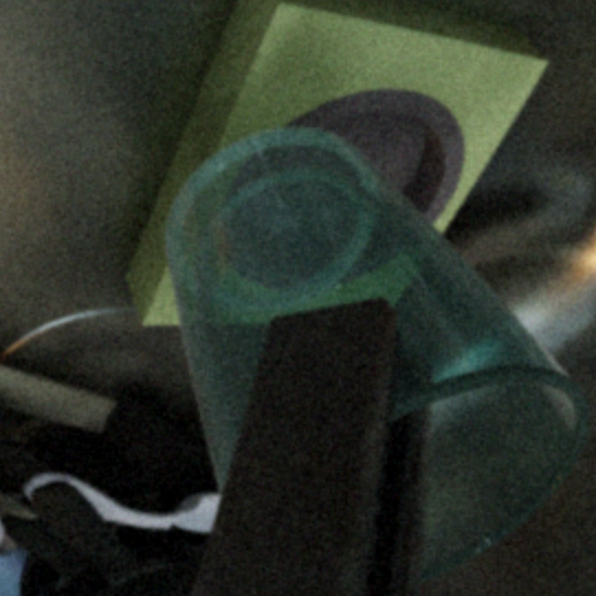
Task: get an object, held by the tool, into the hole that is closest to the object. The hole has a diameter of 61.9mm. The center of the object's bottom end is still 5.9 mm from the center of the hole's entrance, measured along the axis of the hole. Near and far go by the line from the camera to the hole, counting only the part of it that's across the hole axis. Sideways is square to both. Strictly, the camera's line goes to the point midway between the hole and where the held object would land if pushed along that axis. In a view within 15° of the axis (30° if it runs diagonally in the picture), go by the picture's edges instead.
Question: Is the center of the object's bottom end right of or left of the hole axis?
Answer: Left

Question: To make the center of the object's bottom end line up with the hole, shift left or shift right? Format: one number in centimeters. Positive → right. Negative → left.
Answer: 2.03

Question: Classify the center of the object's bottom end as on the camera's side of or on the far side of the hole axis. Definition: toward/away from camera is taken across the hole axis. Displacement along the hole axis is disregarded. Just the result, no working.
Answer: Camera's side

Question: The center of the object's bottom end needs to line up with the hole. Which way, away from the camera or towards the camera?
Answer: Away

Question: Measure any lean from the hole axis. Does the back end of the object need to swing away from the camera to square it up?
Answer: Yes

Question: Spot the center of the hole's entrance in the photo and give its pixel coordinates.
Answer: [348, 199]

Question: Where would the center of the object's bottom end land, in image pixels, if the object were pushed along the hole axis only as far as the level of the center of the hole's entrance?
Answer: [264, 204]

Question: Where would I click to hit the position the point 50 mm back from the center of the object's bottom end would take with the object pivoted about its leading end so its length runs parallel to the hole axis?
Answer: [350, 370]

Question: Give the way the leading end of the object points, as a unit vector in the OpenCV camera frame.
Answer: [-0.30, -0.54, 0.79]

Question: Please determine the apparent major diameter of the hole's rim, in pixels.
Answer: 222 px

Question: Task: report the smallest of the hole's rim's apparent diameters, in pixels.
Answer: 140 px

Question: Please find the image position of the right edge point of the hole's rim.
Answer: [443, 144]
